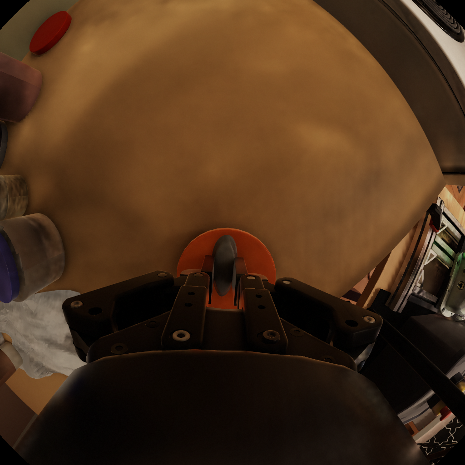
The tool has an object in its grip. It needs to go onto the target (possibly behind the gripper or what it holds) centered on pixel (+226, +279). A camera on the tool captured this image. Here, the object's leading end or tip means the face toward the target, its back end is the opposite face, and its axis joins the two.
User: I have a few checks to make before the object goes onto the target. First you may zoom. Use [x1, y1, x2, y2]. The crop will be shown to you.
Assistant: [130, 130, 320, 320]
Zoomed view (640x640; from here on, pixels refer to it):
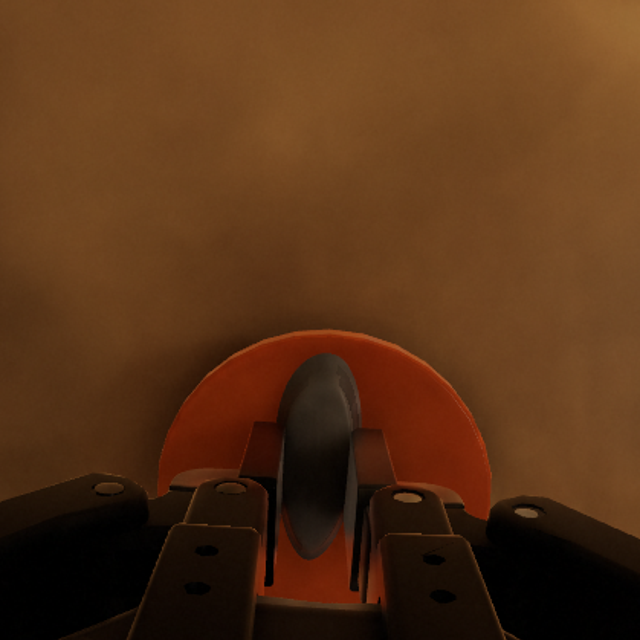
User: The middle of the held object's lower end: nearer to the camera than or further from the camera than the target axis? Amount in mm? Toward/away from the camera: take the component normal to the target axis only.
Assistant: Nearer, 10.3 mm
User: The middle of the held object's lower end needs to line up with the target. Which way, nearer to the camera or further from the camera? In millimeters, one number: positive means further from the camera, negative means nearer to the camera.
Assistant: +10.3
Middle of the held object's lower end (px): (317,462)
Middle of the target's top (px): (323,503)
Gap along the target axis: 0.9 mm
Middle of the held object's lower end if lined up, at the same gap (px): (323,504)
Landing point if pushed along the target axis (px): (317,461)
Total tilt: 1 degree
